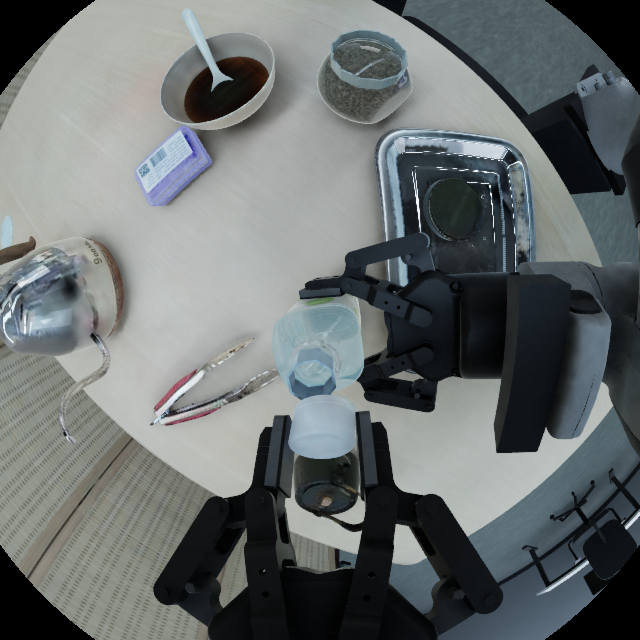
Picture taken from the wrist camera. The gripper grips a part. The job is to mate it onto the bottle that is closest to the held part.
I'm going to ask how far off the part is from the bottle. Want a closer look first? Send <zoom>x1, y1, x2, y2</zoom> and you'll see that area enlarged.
<zoom>260, 330, 380, 450</zoom>
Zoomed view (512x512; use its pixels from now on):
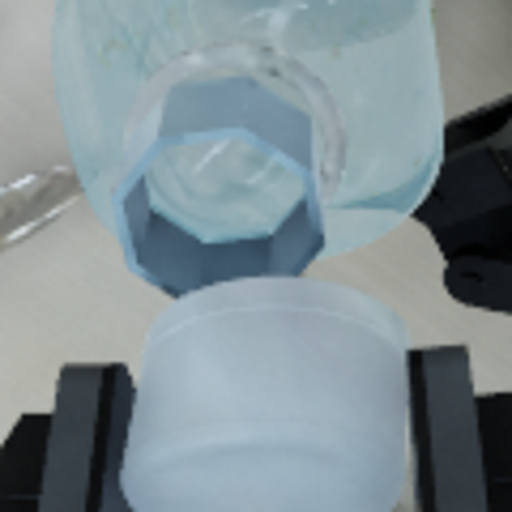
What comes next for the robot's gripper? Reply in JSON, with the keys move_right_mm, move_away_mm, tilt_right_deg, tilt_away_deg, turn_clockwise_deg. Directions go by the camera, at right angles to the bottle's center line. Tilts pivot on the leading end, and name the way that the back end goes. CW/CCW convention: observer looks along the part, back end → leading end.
{"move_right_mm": -8.2, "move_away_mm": -10.5, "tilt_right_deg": -2, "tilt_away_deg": -22, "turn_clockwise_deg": 0}
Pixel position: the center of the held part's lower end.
(277, 351)
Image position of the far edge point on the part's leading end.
(269, 415)
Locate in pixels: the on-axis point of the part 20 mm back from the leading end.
(276, 500)
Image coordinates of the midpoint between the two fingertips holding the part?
(271, 439)
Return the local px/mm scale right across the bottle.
8.0
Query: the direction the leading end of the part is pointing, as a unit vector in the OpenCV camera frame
[0.02, -0.62, 0.79]
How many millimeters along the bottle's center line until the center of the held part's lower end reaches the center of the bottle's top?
12.4 mm
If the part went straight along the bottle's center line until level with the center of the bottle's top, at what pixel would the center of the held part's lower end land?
(278, 296)
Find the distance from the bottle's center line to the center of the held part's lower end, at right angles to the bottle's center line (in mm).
13.3 mm
